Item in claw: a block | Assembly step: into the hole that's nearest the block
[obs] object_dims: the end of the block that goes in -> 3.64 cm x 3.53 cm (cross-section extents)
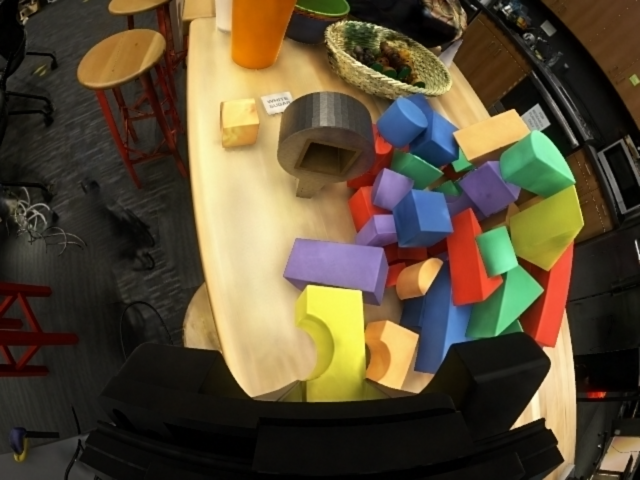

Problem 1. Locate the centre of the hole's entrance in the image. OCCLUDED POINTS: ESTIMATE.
(326, 159)
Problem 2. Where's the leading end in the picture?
(326, 296)
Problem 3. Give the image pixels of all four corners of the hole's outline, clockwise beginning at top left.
(311, 141), (356, 151), (339, 174), (298, 167)
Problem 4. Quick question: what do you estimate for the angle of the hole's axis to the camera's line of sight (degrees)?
54.8 degrees
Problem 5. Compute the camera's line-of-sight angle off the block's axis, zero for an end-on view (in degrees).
69.6 degrees
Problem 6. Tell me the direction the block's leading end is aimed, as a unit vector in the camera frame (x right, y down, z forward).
[0.00, -0.85, 0.53]
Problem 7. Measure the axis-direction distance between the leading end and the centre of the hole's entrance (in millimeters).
109.5 mm
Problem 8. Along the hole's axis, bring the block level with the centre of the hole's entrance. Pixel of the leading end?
(325, 159)
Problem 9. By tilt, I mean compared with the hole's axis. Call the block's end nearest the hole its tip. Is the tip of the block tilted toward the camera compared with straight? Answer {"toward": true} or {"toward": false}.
{"toward": false}
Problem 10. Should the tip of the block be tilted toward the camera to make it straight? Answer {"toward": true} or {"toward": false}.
{"toward": true}
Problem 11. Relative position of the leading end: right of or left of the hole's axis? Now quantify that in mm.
Left, 0.5 mm
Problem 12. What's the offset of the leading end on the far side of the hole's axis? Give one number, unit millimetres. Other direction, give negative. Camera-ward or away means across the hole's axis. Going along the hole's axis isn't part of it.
-0.4
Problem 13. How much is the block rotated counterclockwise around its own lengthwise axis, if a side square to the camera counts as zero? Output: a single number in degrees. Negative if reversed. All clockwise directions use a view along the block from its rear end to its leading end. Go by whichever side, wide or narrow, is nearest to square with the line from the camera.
-18.6
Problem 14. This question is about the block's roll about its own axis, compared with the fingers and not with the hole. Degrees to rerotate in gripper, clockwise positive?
-19.1°
